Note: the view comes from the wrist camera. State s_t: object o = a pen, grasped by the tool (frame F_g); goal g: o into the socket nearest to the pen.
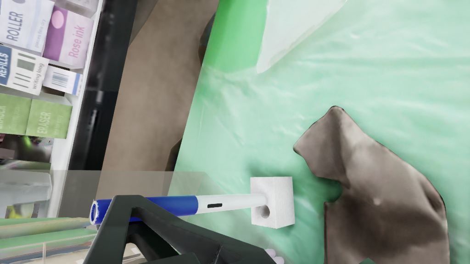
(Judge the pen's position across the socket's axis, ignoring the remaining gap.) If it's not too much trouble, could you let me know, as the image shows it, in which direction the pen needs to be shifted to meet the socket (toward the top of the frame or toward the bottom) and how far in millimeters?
Toward the bottom of the frame, 10.5 mm
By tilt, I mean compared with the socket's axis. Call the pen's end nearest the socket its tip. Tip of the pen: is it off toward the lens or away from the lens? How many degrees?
Away from the lens, 2°
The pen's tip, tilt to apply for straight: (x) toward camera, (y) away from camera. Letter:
x
